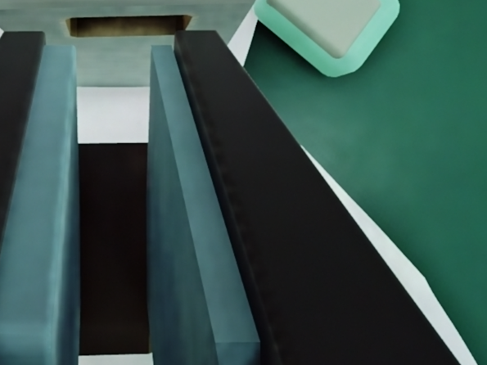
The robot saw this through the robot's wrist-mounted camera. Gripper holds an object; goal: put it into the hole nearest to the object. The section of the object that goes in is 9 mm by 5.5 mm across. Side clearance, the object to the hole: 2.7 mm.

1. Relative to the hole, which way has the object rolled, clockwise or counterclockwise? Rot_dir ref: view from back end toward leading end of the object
clockwise

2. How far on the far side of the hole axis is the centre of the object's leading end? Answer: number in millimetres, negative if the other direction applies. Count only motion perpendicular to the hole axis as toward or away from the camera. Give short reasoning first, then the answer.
Leading end at [110, 142], hole at [127, 27]
Gap along the axis ≈ 13.3 mm
Pushed straight in, it lands at [109, 26]
Its miss has a component of 0.9 px to the near side
Scale that way ≈ 1.85 px/mm
Offset = 0.9 / 1.85 = 0.5 mm
=> -0.5

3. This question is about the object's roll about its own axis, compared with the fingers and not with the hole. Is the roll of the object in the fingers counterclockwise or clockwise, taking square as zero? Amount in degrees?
clockwise, 2°

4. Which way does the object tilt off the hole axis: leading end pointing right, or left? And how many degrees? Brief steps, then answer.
Leading end at [110, 142]
20 mm back along its center line: [112, 321]
If it were straight, that would be at [112, 322]
The difference has a component of 0.4 px right
At about 8.96 px/mm, that's 0.4 / 8.96 = 0.0 mm
Its back end leans asin(0.0 / 20) = 0° that way
=> 0°

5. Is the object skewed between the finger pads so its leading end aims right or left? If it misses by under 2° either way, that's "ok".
ok
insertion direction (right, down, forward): [-0.01, -1.00, 0.06]
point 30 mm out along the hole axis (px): [130, 291]
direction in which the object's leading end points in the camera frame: [-0.01, -1.00, 0.04]
